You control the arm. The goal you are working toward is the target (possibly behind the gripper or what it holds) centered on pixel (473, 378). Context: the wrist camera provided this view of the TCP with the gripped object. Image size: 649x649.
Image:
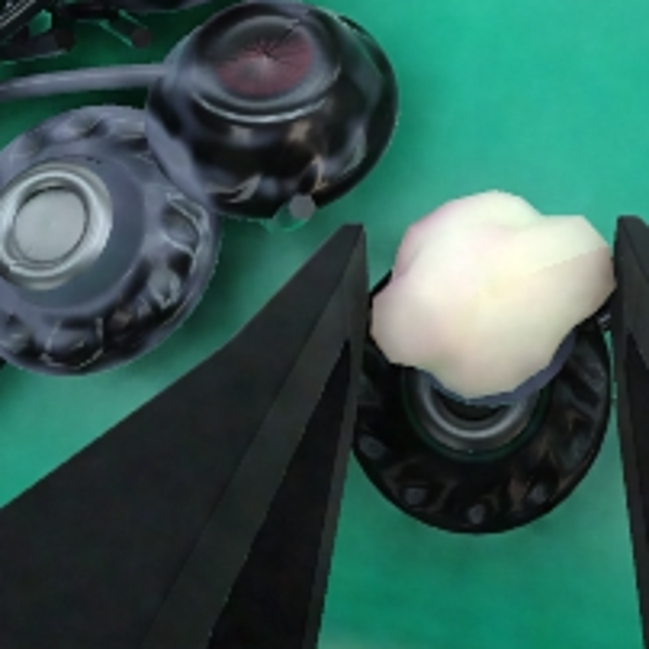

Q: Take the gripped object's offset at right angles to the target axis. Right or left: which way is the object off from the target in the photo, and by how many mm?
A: Right, 2.0 mm
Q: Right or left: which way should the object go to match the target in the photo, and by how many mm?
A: Left, 2.0 mm
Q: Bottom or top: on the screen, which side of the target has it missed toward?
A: top
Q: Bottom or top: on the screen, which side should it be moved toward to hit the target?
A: bottom
